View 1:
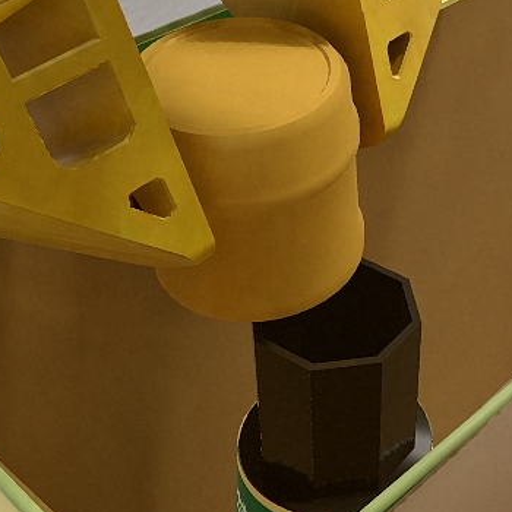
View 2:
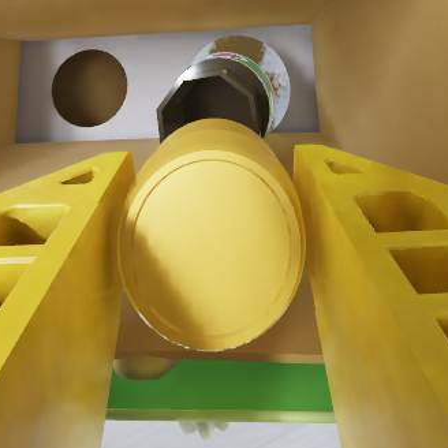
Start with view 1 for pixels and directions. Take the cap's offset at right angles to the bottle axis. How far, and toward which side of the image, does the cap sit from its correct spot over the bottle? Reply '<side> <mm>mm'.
left 12mm
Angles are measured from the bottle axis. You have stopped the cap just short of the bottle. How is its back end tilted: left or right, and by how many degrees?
Left, 3°
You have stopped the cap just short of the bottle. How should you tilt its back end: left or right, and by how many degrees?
Right, 3°
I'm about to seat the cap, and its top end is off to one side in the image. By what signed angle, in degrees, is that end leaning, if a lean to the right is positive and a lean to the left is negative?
-3°
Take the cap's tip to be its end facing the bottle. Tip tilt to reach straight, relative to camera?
5° toward the camera.
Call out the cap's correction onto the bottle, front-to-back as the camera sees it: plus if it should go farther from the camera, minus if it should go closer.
-10 mm
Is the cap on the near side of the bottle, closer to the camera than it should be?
No
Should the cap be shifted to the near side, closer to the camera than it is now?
Yes
